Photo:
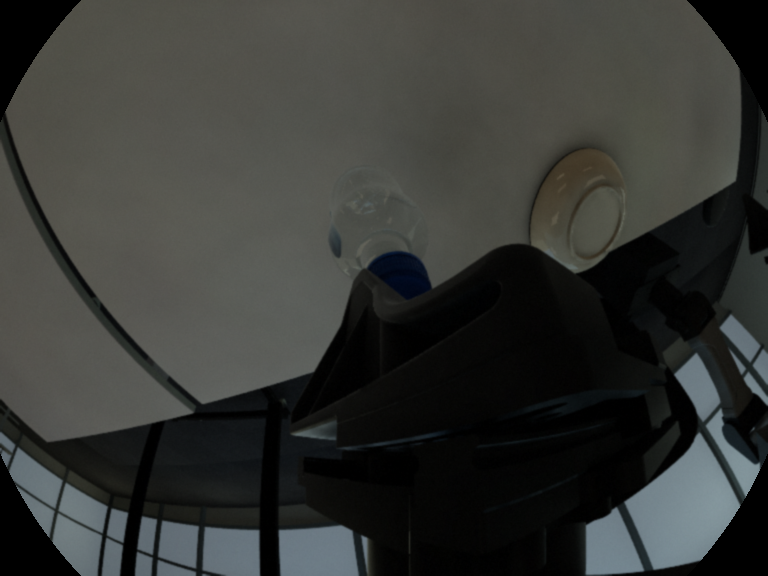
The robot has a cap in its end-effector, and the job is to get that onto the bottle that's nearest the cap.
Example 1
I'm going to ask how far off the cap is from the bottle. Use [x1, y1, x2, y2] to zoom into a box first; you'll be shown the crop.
[330, 210, 450, 330]
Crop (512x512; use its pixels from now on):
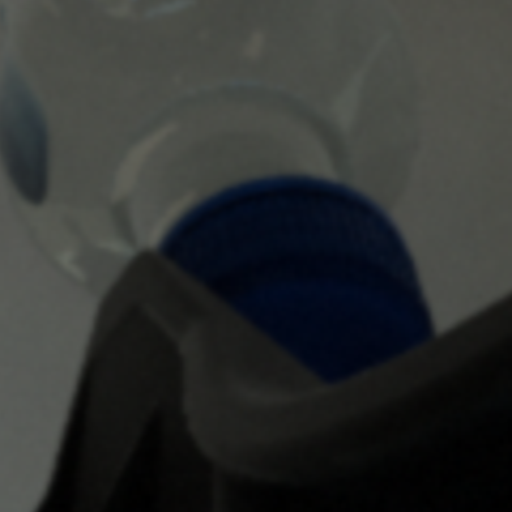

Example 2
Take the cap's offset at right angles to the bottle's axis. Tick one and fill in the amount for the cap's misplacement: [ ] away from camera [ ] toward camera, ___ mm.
Away from camera, 3.1 mm

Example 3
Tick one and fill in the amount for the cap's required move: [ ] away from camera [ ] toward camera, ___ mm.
Toward camera, 3.1 mm

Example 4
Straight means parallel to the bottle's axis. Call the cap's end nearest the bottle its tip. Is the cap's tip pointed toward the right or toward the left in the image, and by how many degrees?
Toward the right, 4°

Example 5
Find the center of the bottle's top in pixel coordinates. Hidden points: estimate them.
[255, 264]

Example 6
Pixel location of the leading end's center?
[279, 288]

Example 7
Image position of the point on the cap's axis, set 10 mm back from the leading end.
[291, 342]

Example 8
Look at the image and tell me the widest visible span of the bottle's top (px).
224 px

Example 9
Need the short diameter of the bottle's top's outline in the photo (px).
186 px

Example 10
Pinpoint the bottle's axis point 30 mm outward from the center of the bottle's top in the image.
[307, 420]

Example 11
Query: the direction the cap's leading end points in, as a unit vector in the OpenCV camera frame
[-0.11, -0.64, 0.76]

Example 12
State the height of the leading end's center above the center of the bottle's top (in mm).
1.7 mm

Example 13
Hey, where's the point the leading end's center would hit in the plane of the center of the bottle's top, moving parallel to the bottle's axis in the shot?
[276, 280]

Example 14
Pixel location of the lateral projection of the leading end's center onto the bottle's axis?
[258, 272]

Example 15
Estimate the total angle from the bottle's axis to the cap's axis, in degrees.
6 degrees
